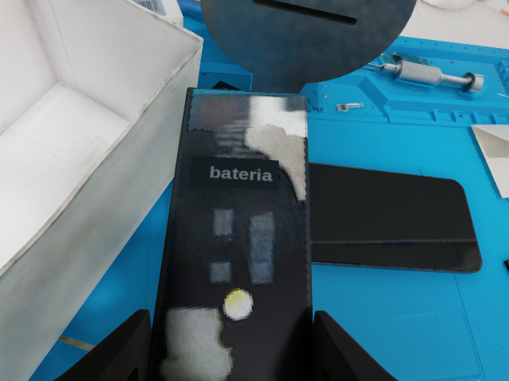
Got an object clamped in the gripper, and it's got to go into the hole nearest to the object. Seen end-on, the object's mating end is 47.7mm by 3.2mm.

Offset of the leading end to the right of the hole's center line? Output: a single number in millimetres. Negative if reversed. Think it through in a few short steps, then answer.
Leading end at [247, 91], hole at [305, 11]
Gap along the axis ≈ 45.9 mm
Pushed straight in, it lands at [253, 12]
Its miss has a component of 52.3 px to the left
Scale that way ≈ 2.23 px/mm
Offset = 52.3 / 2.23 = 23.5 mm
Answer: -23.5

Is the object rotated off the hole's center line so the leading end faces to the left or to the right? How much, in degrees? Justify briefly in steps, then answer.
Leading end at [247, 91]
50 mm back along its center line: [240, 208]
If it were straight, that would be at [238, 207]
The difference has a component of 1.5 px to the right
At about 2.92 px/mm, that's 1.5 / 2.92 = 0.5 mm
Its back end leans asin(0.5 / 50) = 1° that way, so its leading end points to the left
Answer: left, 1°

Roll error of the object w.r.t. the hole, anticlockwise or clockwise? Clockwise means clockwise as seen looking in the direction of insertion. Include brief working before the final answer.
Across its leading end, its midline runs from [189, 87] to [304, 95]
Matched to the hole, that would run from [189, 82] to [302, 101]
So it's rolled about 8° anticlockwise
Answer: anticlockwise

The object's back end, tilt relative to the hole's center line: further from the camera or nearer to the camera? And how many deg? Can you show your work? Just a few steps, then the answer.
If it were straight, the object would be seen about 50° from end-on
It's seen about 50° from end-on
Its back end leans 50 - 50 = 0°
Answer: 0°

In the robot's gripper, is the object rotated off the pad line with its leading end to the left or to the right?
right
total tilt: 1°
